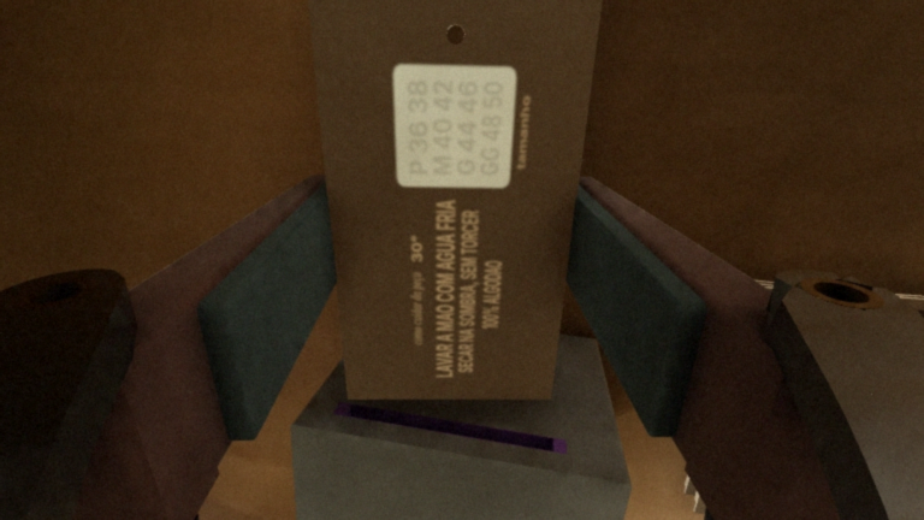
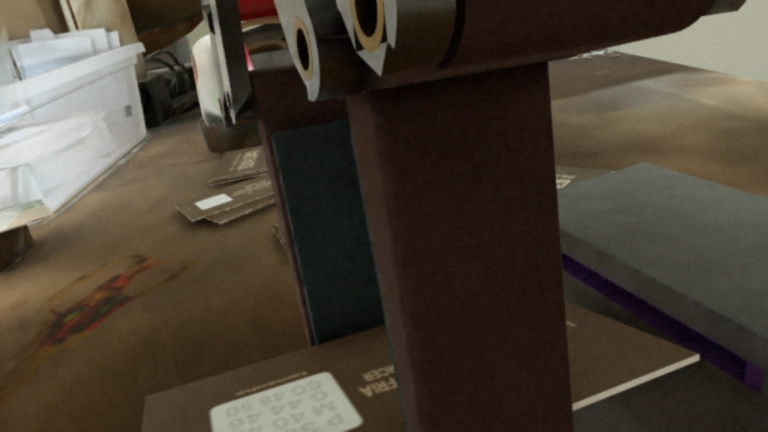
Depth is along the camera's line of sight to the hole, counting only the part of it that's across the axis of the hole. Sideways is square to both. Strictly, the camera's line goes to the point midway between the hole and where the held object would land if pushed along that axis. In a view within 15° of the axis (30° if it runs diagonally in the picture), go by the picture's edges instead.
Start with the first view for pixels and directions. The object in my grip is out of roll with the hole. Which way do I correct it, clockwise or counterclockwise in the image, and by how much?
Clockwise, by 11°.

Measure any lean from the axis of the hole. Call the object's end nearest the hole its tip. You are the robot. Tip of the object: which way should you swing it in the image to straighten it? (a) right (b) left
b

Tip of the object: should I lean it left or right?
Left.

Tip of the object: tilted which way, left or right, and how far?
3° to the right

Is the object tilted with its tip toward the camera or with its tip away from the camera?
It's tilted 4° with its tip away from the camera.

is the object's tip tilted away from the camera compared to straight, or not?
yes
